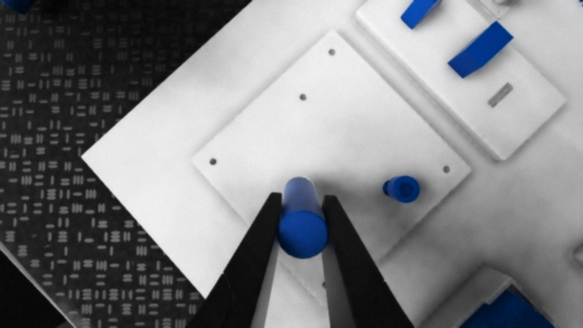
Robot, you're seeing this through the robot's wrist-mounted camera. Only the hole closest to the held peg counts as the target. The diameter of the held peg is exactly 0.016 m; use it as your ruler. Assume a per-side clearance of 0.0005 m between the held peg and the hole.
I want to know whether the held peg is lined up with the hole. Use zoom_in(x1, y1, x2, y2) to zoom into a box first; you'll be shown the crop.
zoom_in(250, 150, 360, 260)
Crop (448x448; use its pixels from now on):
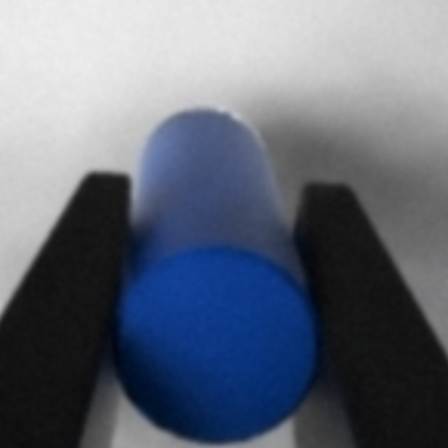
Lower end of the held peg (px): (204, 174)
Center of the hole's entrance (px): (204, 172)
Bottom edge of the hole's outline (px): (205, 237)
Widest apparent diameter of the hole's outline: 130 px
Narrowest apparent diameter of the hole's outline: 127 px
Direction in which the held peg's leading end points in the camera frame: [0.01, -0.16, 0.99]
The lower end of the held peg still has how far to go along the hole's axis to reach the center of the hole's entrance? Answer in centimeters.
Unclear from nearly end-on: roughly 0.40 to 1.90 cm. A look from the side would help.
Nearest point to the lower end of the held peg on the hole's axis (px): (206, 178)
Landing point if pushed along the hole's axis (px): (202, 168)
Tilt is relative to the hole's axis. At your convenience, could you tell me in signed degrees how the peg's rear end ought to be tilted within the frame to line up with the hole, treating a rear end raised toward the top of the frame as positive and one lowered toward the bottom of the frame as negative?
+12.3°
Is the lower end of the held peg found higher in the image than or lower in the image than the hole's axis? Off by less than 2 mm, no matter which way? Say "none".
none
